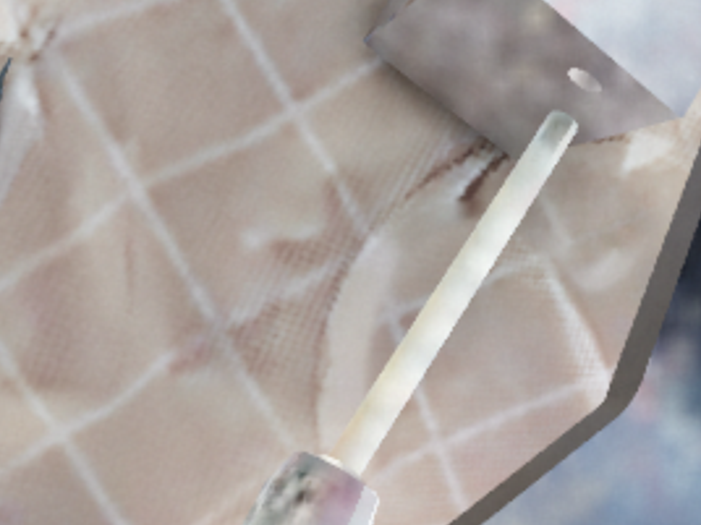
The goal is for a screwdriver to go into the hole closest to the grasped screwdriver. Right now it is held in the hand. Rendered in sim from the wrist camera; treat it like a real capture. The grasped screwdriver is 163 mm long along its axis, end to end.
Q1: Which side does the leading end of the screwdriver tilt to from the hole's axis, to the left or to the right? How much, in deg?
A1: Left, 1°
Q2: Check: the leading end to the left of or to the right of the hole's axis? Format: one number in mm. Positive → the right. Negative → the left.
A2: 0.5
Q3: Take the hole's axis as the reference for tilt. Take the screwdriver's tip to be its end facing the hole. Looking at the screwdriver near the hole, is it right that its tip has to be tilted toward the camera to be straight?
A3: Yes
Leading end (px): (562, 122)
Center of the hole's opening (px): (584, 80)
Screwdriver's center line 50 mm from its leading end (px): (441, 329)
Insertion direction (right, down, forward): [0.51, -0.85, 0.10]
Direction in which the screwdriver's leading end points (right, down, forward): [0.47, -0.82, 0.33]
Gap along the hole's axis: 9.6 mm
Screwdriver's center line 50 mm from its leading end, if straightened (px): (431, 341)
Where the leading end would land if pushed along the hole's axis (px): (587, 81)
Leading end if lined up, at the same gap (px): (560, 121)
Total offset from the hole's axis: 0.6 mm
